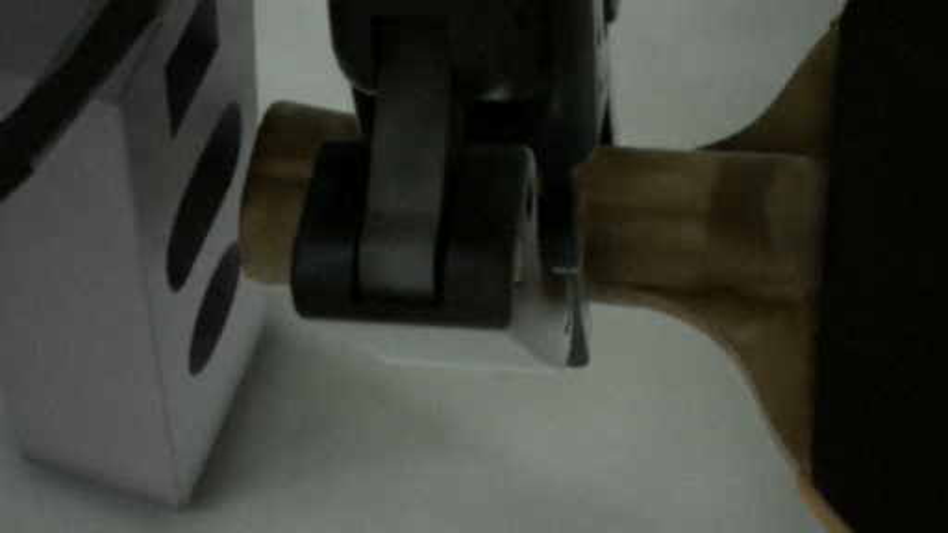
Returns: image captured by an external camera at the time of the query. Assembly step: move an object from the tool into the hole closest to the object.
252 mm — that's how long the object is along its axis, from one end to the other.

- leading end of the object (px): [261, 192]
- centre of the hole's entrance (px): [205, 196]
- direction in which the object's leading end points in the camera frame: [-0.98, -0.10, 0.15]
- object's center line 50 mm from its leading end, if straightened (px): [524, 276]
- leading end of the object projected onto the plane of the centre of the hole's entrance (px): [214, 177]
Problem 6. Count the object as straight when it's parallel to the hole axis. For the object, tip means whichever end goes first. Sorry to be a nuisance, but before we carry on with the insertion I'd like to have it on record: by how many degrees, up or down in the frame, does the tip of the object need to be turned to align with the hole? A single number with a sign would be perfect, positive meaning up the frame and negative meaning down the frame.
+12°
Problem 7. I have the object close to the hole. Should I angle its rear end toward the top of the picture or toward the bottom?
Bottom
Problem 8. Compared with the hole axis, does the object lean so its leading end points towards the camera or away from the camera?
away
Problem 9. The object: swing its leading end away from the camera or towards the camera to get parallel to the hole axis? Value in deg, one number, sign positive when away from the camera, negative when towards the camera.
-4
